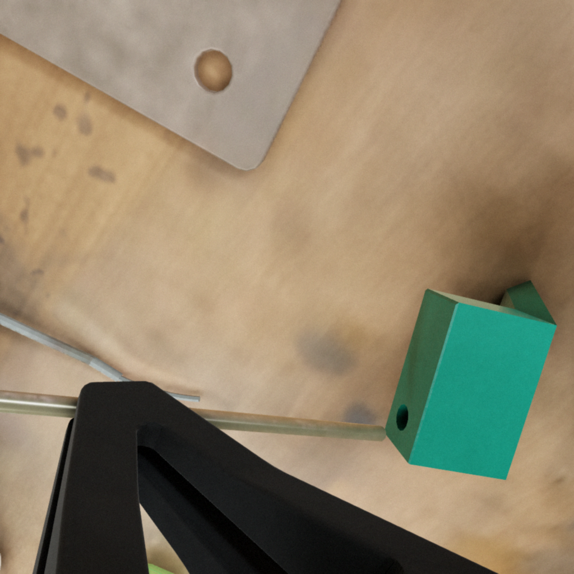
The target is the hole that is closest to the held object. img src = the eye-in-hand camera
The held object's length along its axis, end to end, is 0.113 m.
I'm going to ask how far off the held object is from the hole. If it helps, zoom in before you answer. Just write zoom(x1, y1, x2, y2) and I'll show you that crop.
zoom(260, 330, 460, 530)
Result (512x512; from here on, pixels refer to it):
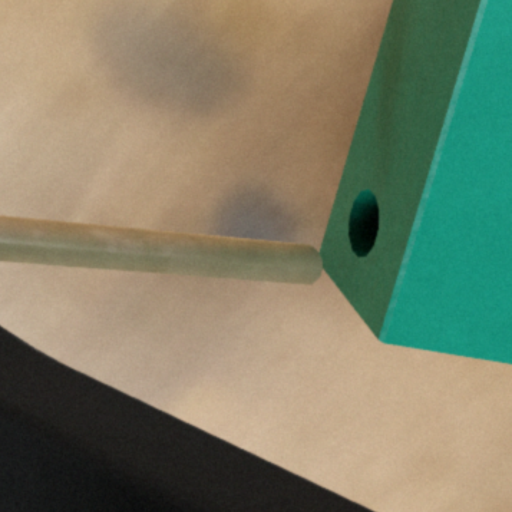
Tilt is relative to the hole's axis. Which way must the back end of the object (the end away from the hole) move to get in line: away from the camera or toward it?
Away from the camera
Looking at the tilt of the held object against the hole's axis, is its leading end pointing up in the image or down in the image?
up
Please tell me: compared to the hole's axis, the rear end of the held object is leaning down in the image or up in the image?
down
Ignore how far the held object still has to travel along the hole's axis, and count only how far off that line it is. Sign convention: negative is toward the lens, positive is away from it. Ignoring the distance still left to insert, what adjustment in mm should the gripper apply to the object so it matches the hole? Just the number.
2.5
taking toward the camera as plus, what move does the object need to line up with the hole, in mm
-2.5 mm
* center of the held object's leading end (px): (312, 264)
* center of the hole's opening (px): (363, 223)
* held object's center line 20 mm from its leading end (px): (151, 251)
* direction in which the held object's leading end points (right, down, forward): [0.85, 0.20, 0.49]
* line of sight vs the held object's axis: 49.0°
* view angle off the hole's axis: 64.2°
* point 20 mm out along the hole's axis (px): (186, 190)
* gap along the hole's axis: 6.3 mm
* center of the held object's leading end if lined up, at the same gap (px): (308, 213)
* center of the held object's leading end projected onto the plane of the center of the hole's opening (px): (368, 274)
